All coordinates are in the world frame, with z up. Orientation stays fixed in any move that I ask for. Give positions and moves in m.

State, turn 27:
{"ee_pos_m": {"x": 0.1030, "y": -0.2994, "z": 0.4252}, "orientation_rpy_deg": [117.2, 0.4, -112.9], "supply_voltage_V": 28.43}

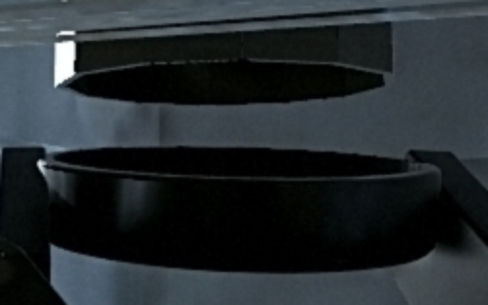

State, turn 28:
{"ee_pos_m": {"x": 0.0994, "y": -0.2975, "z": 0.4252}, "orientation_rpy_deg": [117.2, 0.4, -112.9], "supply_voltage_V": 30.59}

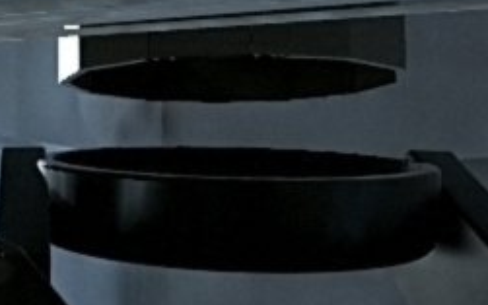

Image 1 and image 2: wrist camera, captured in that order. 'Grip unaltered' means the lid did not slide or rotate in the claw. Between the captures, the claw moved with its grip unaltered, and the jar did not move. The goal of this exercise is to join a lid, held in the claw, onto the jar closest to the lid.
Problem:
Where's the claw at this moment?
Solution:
{"x": 0.0994, "y": -0.2975, "z": 0.4252}

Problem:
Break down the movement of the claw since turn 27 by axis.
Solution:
{"x": -0.0036, "y": 0.0019, "z": 0.0000}

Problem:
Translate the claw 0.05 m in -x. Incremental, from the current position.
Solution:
{"x": -0.0500, "y": 0.0000, "z": 0.0000}
